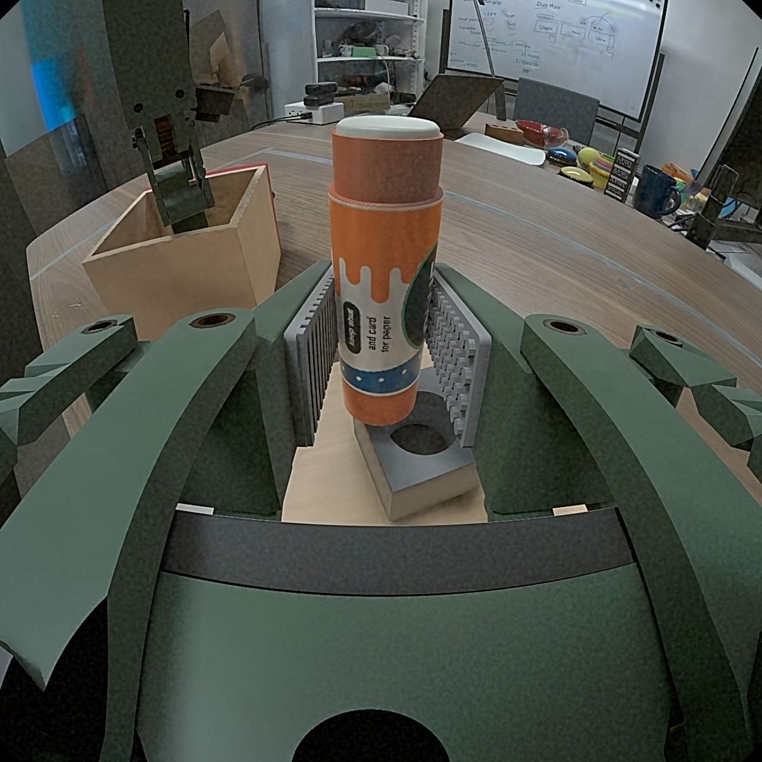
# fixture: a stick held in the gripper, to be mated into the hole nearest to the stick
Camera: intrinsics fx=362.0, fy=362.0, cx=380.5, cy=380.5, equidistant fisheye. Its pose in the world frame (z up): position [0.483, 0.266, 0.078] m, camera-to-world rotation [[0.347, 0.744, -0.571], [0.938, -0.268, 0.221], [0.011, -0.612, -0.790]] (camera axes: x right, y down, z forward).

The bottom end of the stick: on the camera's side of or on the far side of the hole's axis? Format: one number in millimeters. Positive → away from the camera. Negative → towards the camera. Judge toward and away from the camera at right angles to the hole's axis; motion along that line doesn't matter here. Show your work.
Bottom at (379, 396), hole at (423, 421)
Gap along the axis ≈ 14.2 mm
Pushed straight in, it lands at (378, 416)
Its miss has a component of 0.2 px away from the camera
Scale that way ≈ 2.08 px/mm
Offset = 0.2 / 2.08 = 0.1 mm
Answer: +0.1

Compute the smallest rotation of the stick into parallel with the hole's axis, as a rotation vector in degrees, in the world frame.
[2, 3, 0]

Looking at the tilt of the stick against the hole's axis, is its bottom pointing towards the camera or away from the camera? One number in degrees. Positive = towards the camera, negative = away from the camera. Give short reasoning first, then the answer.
Bottom at (379, 396)
50 mm back along its center line: (382, 282)
If it were straight, that would be at (380, 289)
The difference has a component of 7.5 px away from the camera
At about 2.19 px/mm, that's 7.5 / 2.19 = 3.4 mm
Its rear end leans asin(3.4 / 50) = 4° that way, so its bottom points towards the camera
Answer: +4

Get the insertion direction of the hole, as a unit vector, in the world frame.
[0.00, 0.00, -1.00]

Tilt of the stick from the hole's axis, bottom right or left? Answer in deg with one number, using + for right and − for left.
0

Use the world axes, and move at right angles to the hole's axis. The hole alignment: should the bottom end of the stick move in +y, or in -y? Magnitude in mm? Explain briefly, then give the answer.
Move right ≈ 18.1 mm, along [0.46, 0.89, 0.00]
Move away from the camera ≈ -0.1 mm, along [-0.89, 0.46, 0.00]
y: 18.1 × 0.89 + -0.1 × 0.46 = 16.1 mm
Answer: +y, 16.1 mm
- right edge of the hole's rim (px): (460, 425)
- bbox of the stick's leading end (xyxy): [343, 370, 415, 426]
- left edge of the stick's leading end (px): (343, 392)
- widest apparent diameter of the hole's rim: 75 px
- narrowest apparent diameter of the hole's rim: 63 px
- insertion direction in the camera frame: [-0.01, 0.61, 0.79]
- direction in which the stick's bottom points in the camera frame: [-0.02, 0.66, 0.75]
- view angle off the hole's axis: 32°
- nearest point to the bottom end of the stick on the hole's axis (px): (427, 401)
